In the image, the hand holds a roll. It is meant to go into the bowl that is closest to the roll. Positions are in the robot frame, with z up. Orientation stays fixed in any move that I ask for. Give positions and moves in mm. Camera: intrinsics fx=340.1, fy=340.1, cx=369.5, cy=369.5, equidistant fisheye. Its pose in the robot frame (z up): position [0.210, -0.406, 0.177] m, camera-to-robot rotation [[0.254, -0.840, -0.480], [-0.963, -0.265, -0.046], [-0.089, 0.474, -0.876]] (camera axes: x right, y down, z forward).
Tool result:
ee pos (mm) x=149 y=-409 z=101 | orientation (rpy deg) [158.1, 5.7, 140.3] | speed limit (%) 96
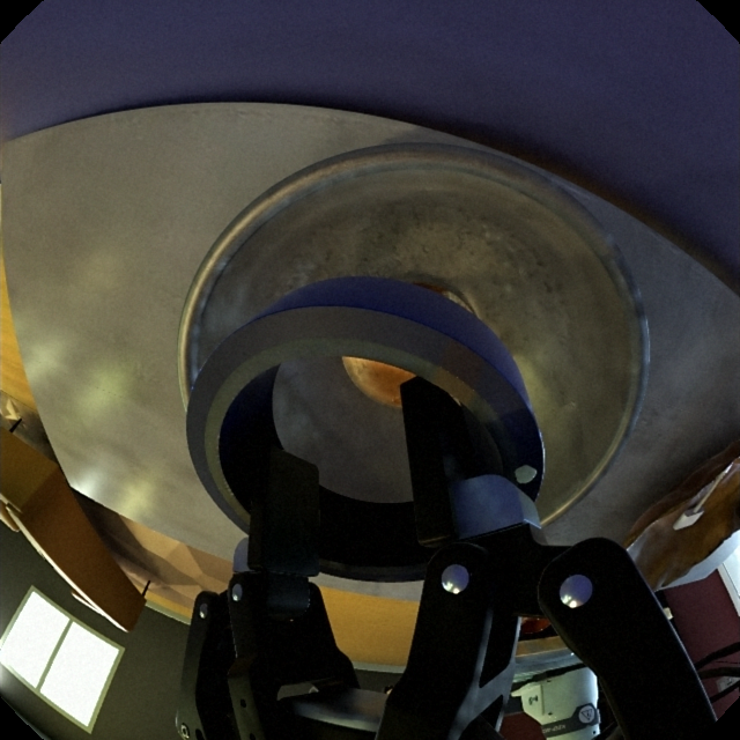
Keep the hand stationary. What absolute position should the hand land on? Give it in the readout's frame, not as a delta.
x=149 y=-409 z=101
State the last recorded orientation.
[158.1, 5.7, 140.3]
